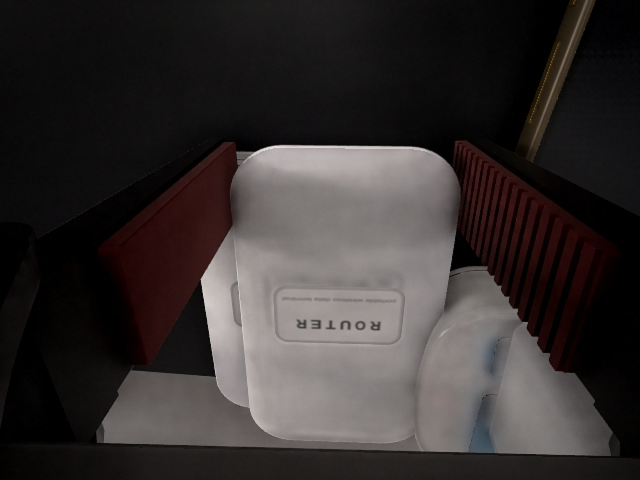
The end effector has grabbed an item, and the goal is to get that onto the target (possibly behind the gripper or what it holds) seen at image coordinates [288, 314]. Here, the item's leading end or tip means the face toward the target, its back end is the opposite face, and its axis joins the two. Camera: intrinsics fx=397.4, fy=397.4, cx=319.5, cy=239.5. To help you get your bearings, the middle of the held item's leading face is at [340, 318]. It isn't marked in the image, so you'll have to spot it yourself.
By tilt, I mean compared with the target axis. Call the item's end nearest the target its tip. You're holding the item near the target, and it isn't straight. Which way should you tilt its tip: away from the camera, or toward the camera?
toward
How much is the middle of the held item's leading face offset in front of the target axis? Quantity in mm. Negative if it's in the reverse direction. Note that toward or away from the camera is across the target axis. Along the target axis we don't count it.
12.0
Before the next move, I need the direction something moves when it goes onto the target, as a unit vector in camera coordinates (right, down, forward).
[0.03, -0.47, 0.88]
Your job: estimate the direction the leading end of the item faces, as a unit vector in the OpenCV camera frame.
[0.04, -0.41, 0.91]
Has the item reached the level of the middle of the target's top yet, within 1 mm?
no
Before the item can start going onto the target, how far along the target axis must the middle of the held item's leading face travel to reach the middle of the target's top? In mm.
14.5 mm
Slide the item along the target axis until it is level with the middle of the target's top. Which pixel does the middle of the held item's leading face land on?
[340, 291]
